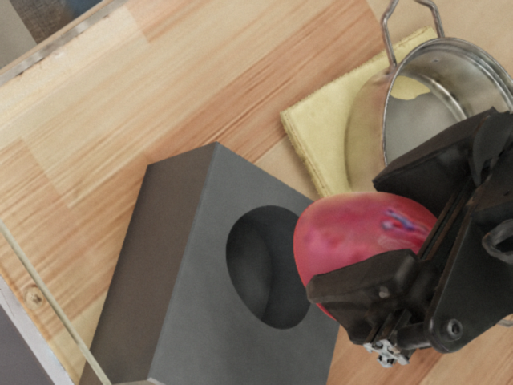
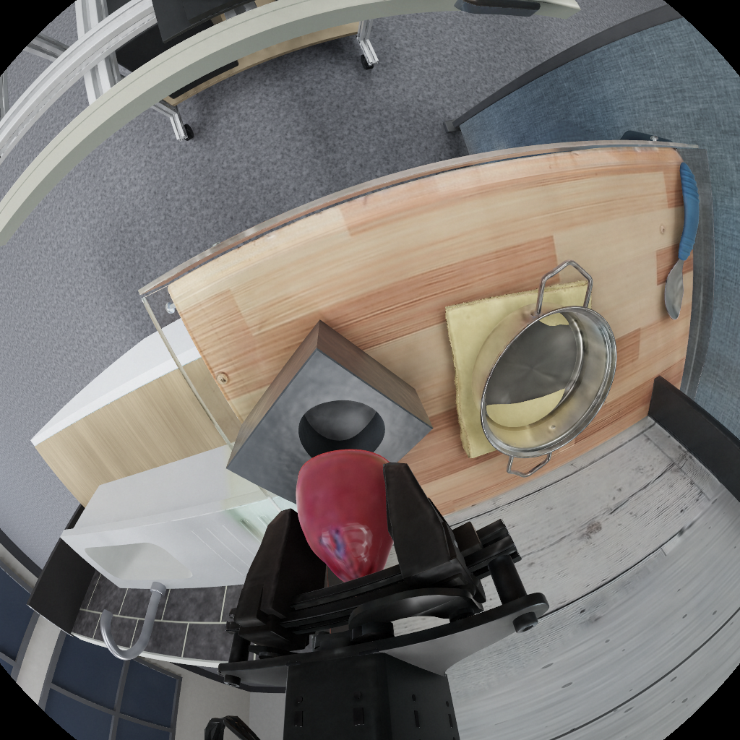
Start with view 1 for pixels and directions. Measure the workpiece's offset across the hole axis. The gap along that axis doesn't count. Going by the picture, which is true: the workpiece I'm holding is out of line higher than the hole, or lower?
lower

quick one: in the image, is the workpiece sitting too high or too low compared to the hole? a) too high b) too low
b

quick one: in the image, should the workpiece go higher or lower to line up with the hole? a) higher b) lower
a

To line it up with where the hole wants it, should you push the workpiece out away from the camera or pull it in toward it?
Pull in

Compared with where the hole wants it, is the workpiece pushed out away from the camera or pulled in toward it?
Pushed out

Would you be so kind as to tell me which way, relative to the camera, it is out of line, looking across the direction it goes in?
Away from the camera
